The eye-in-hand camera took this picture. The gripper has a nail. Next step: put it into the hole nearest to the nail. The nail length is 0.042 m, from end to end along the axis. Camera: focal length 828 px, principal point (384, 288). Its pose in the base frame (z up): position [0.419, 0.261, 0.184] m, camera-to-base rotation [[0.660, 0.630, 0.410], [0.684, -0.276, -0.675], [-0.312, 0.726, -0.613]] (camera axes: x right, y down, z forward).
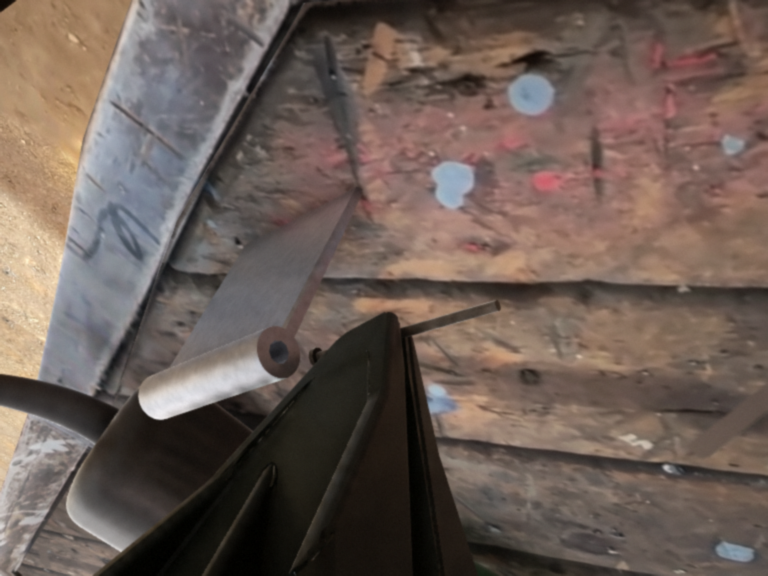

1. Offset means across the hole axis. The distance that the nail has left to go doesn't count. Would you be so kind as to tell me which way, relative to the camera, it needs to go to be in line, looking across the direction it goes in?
Toward the camera
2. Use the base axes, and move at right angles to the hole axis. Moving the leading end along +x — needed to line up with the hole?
No
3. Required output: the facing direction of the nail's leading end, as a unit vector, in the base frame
[-0.15, -0.98, 0.12]
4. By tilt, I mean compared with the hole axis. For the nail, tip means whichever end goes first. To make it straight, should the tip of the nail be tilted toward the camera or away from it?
The tip should be tilted 10° away from the camera.
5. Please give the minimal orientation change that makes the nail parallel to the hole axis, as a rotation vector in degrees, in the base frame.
[7, 0, 8]
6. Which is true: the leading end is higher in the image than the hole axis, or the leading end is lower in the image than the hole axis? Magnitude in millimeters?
Lower, 3.6 mm
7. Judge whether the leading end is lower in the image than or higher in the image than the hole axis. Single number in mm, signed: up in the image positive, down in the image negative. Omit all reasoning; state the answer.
-3.6
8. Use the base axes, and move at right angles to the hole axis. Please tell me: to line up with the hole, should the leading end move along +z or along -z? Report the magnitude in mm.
+z, 1.8 mm
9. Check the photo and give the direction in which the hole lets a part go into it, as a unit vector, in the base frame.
[0.00, -1.00, 0.00]
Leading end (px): (315, 358)
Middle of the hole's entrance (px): (279, 352)
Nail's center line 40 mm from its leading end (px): (489, 307)
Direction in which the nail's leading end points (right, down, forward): [-0.80, 0.26, 0.53]
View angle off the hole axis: 39°
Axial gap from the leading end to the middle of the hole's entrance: 4.0 mm
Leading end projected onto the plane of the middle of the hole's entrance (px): (302, 362)
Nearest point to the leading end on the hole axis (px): (291, 347)
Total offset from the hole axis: 6.1 mm
